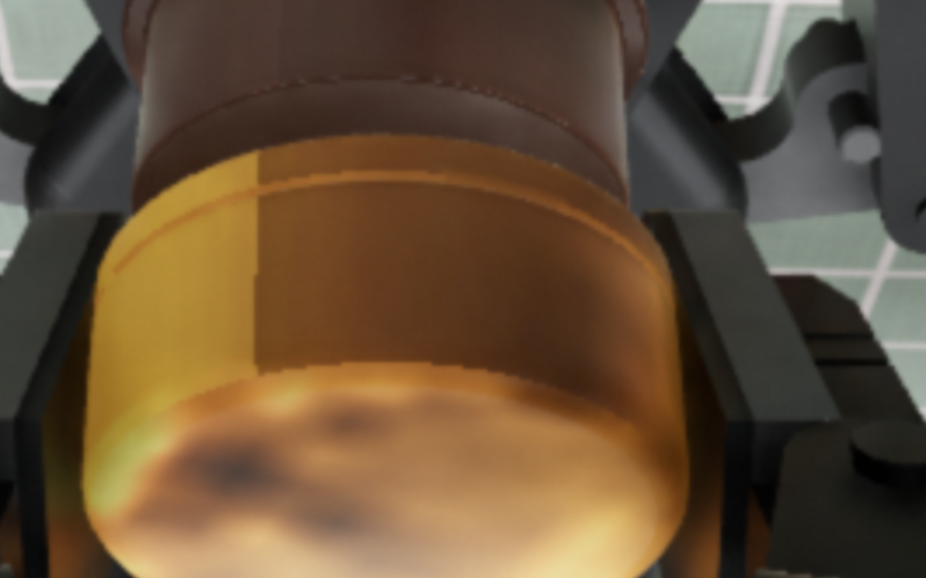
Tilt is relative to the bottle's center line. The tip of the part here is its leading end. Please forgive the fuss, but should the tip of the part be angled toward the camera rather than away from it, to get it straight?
Yes
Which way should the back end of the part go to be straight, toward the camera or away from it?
Away from the camera, by 3°.
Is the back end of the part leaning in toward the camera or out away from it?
toward
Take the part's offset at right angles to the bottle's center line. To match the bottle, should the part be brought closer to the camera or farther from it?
Closer
